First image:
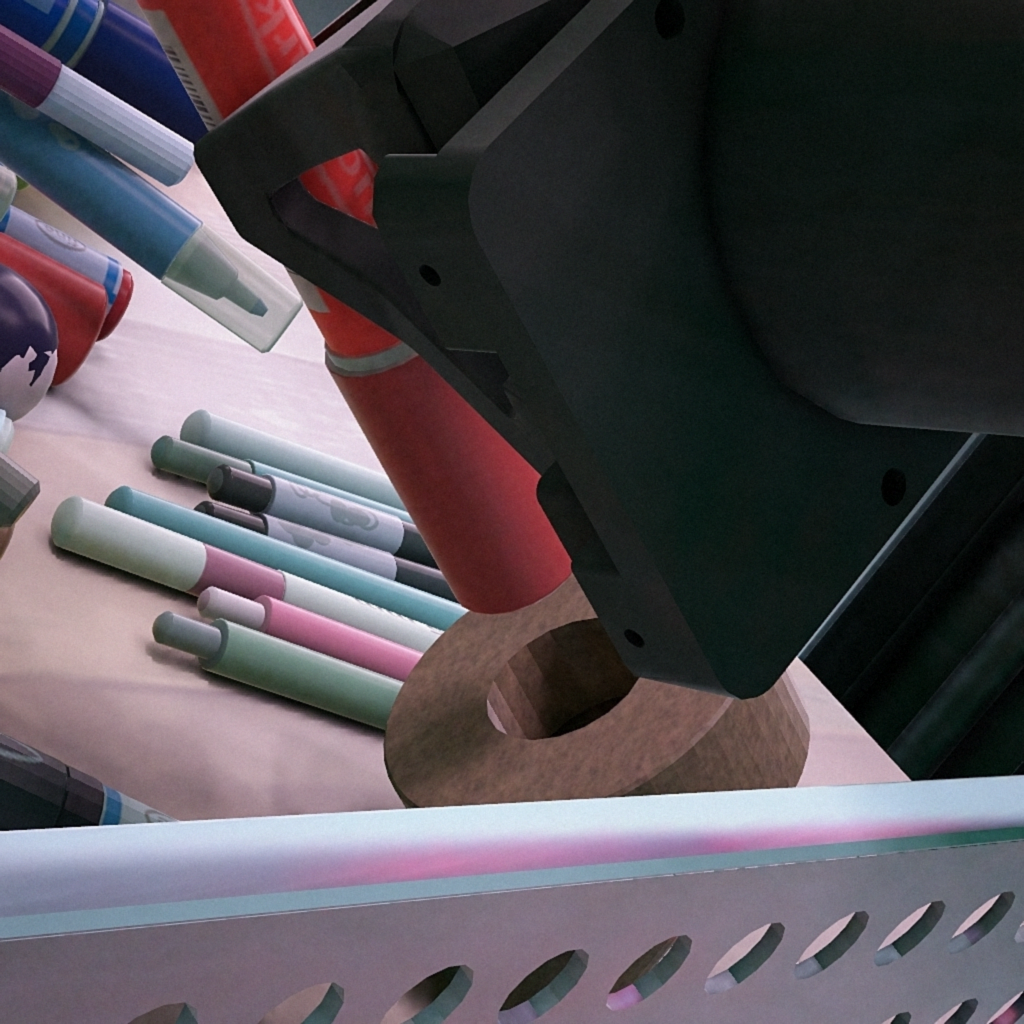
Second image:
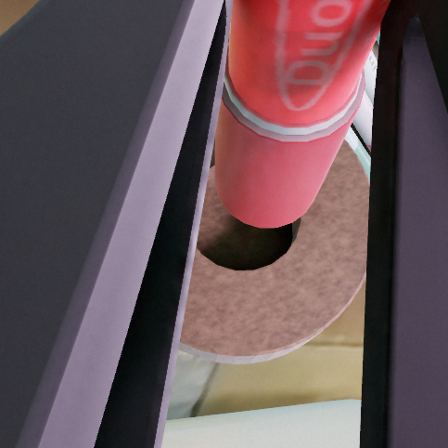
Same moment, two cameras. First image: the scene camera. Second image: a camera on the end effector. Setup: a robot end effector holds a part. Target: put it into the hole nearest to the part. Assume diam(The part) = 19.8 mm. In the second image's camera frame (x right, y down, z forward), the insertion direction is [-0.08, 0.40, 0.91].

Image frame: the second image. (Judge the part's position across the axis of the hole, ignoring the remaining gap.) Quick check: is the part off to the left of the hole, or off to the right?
It's off to the right.
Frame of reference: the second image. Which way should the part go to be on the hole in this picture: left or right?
left
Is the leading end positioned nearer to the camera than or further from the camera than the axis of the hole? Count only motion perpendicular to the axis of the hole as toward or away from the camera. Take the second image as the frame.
further
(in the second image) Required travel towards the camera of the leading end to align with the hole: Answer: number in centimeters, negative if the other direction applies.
+0.24
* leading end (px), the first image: [521, 570]
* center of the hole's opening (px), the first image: [566, 677]
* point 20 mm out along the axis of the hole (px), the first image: [509, 574]
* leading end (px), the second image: [266, 178]
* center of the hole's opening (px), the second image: [243, 212]
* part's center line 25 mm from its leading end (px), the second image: [278, 127]
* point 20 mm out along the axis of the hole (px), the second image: [248, 182]
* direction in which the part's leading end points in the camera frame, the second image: [-0.08, 0.39, 0.92]
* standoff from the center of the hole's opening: 1.73 cm
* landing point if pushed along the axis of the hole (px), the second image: [260, 205]
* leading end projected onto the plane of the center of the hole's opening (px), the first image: [569, 659]
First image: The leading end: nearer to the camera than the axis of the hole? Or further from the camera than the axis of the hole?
further
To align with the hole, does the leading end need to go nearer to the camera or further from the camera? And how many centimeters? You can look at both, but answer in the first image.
0.36 cm nearer
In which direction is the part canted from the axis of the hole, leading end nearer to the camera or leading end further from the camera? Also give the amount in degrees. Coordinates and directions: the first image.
0°
